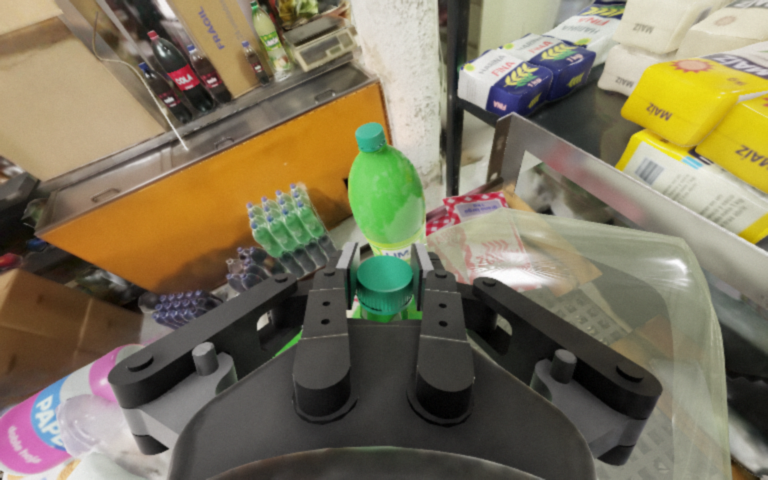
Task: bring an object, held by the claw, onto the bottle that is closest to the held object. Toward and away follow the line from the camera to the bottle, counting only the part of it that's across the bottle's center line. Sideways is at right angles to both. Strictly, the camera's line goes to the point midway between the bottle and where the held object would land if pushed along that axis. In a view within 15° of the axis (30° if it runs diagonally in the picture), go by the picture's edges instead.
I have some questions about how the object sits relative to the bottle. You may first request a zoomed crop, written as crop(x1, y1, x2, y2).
crop(330, 250, 460, 380)
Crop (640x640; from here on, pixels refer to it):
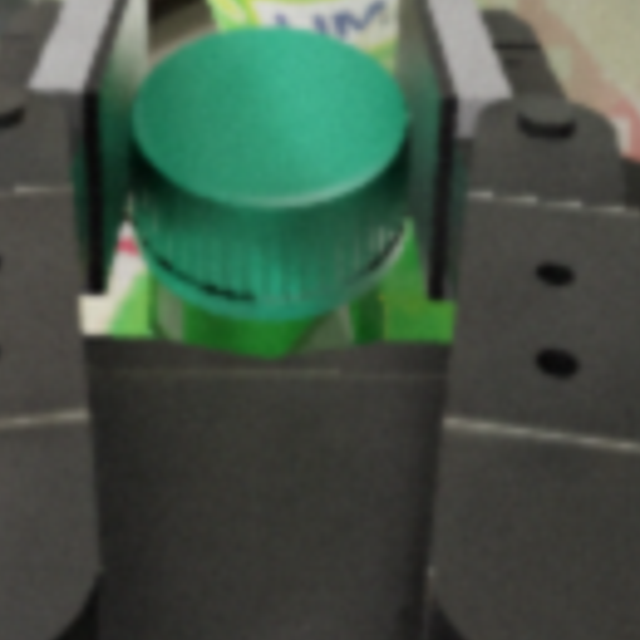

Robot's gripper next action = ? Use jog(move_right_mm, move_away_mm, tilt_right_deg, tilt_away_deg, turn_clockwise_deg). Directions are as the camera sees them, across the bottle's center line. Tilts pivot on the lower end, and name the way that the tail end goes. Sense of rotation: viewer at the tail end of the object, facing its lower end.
jog(-6.7, 3.3, -18, -13, 0)
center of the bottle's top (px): (240, 279)
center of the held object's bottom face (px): (269, 213)
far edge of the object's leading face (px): (214, 130)
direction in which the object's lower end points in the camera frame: [0.00, 0.83, 0.56]
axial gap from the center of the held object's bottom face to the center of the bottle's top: 18.7 mm
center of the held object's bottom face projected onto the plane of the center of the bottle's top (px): (298, 276)
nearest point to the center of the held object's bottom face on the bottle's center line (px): (205, 217)
